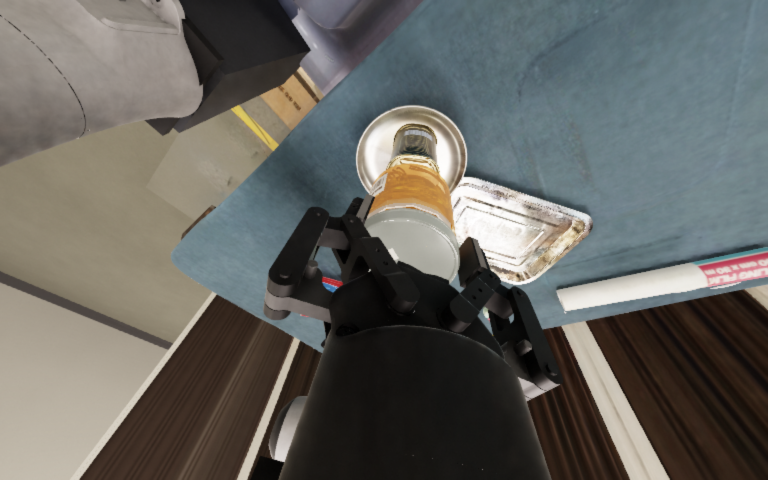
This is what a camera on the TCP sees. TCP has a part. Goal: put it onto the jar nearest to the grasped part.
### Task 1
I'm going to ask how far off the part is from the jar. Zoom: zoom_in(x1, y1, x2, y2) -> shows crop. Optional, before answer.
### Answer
zoom_in(300, 170, 470, 340)
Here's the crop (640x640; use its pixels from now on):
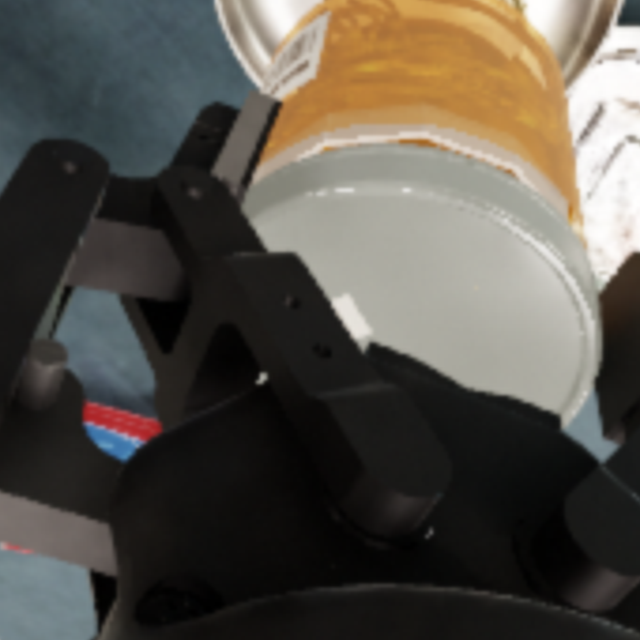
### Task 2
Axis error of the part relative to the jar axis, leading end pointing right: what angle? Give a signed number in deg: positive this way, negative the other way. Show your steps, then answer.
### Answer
Leading end at [393, 312]
10 mm back along its center line: [390, 344]
If it were straight, that would be at [390, 346]
The difference has a component of 0.8 px left
At about 4.83 px/mm, that's 0.8 / 4.83 = 0.2 mm
Its back end leans asin(0.2 / 10) = 1° that way, so its leading end points right
Answer: 1
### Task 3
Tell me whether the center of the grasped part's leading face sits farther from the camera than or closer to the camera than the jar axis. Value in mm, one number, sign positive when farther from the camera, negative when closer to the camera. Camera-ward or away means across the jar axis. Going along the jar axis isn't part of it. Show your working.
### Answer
Leading end at [393, 312], jar at [397, 275]
Gap along the axis ≈ 11.8 mm
Pushed straight on, it lands at [396, 275]
Its miss has a component of 0.4 px farther from the camera
Scale that way ≈ 3.25 px/mm
Offset = 0.4 / 3.25 = 0.1 mm
Answer: 0.1
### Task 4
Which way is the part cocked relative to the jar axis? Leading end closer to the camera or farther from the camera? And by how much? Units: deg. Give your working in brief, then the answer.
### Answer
Leading end at [393, 312]
10 mm back along its center line: [390, 344]
If it were straight, that would be at [390, 346]
The difference has a component of 2.1 px closer to the camera
At about 3.28 px/mm, that's 2.1 / 3.28 = 0.6 mm
Its back end leans asin(0.6 / 10) = 3° that way, so its leading end points farther from the camera
Answer: farther, 3 deg
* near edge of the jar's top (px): [409, 132]
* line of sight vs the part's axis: 42 deg
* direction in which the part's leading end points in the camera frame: [0.14, -0.62, 0.77]
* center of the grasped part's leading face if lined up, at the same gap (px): [395, 312]
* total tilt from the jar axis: 4 deg
